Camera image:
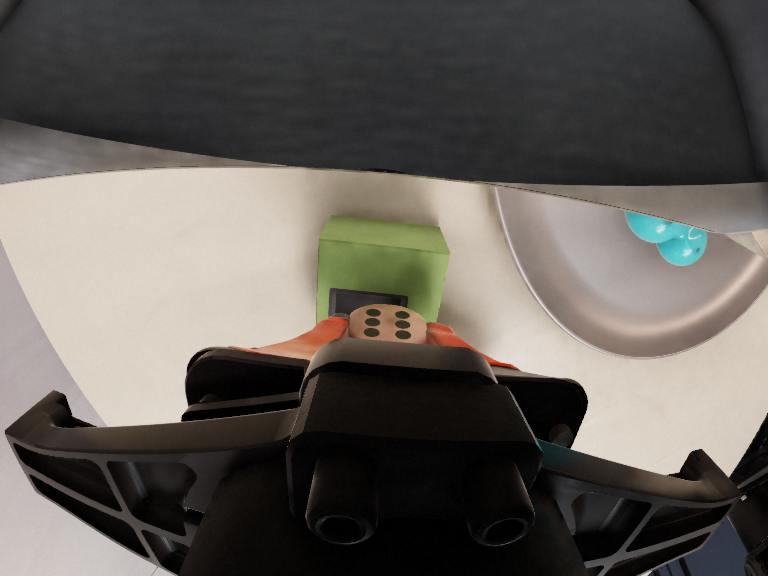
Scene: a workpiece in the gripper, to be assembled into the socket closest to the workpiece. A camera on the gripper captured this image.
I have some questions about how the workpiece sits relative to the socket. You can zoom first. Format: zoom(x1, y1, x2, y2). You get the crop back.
zoom(260, 170, 480, 390)
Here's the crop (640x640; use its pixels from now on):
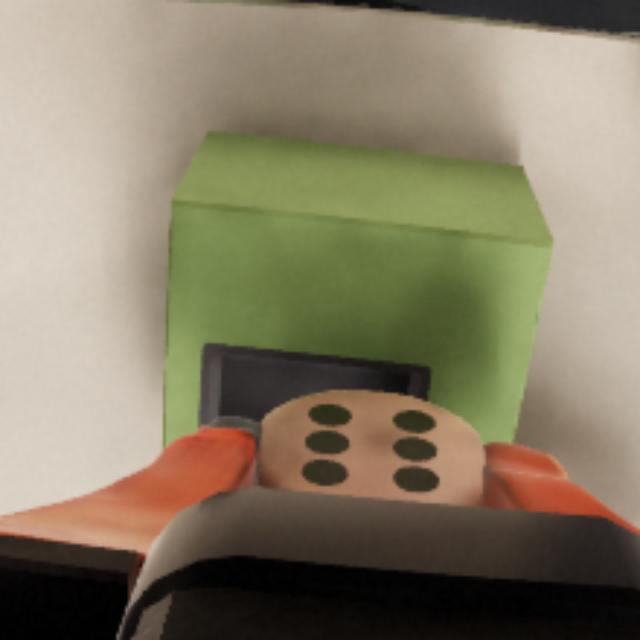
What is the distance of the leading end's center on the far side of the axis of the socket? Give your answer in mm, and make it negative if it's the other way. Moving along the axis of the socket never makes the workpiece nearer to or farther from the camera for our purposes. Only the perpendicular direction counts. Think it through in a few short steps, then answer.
Leading end at (364,478), socket at (307,455)
Gap along the axis ≈ 10.6 mm
Pushed straight in, it lands at (365,437)
Its miss has a component of 20.6 px closer to the camera
Scale that way ≈ 5.79 px/mm
Offset = 20.6 / 5.79 = 3.6 mm
Answer: -3.6
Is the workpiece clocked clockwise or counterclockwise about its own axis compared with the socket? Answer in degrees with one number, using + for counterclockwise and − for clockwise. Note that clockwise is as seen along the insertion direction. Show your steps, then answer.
Across its leading end, its midline runs from (264,470) to (464,486)
Matched to the socket, that would run from (264,467) to (463,489)
So it's rolled about 2° counterclockwise
Answer: 2
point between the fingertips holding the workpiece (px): (366,494)
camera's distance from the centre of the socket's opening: 15.9 cm
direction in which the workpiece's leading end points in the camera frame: [0.02, -0.46, 0.89]
